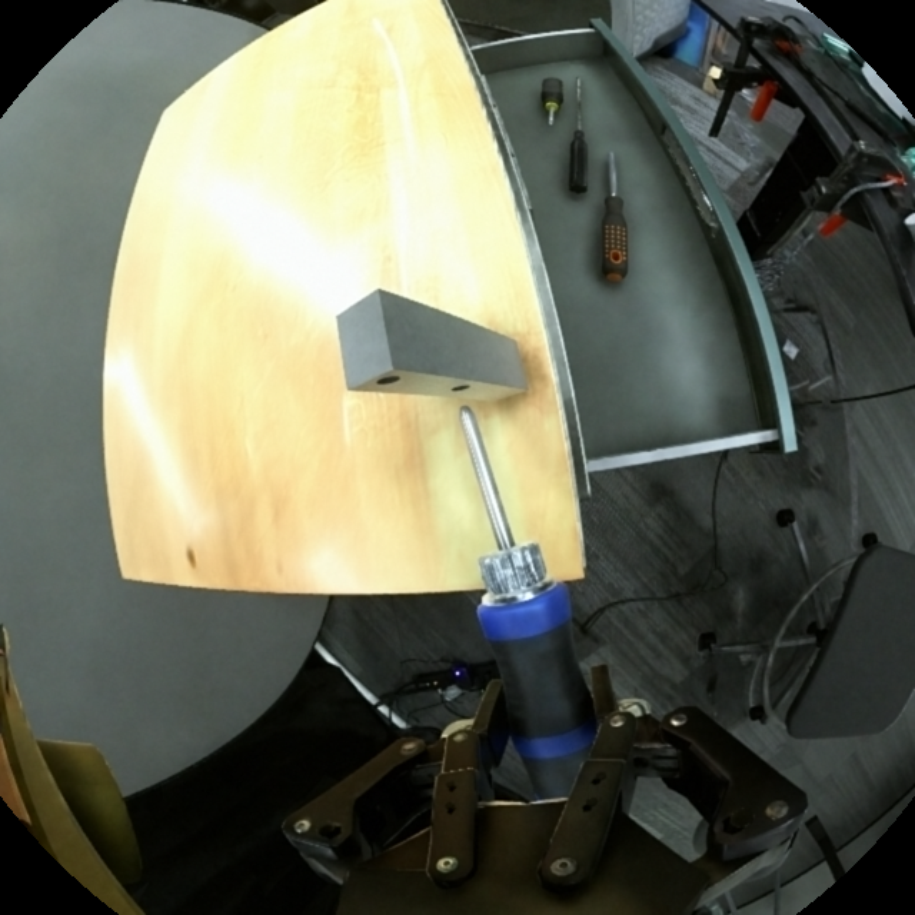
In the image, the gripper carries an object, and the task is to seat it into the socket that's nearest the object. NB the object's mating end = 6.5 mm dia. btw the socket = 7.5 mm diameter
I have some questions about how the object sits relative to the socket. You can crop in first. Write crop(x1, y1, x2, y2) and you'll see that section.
crop(390, 340, 540, 490)
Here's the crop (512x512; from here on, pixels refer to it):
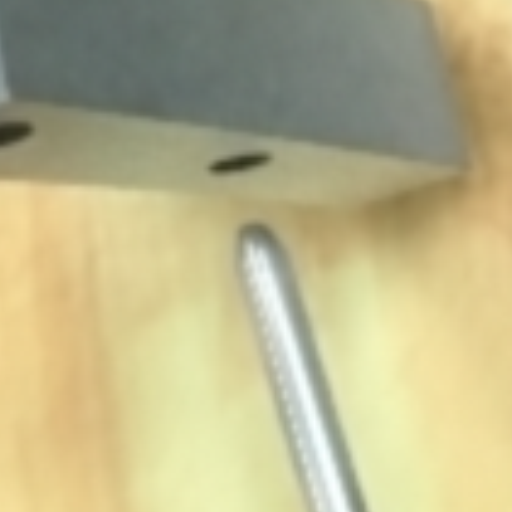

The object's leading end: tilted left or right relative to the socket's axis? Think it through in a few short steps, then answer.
Leading end at (250, 227)
30 mm back along its center line: (325, 476)
If it were straight, that would be at (306, 482)
The difference has a component of 19.7 px right
At about 8.87 px/mm, that's 19.7 / 8.87 = 2.2 mm
Its rear end leans asin(2.2 / 30) = 4° that way, so its leading end points left
So: left

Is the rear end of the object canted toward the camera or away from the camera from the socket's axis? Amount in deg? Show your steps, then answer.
If it were straight, the object would be seen about 81° from end-on
It's seen about 74° from end-on
Its rear end leans 81 - 74 = 7° toward the camera, so its leading end points away from the camera
So: toward, 7 degrees
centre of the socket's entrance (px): (239, 163)
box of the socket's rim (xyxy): [207, 153, 271, 173]
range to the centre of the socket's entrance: 15.4 cm
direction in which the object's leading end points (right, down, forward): [-0.27, -0.95, 0.16]

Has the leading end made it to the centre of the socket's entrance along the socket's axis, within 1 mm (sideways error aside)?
no
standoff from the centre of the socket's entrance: 7.1 mm
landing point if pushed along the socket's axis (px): (237, 168)
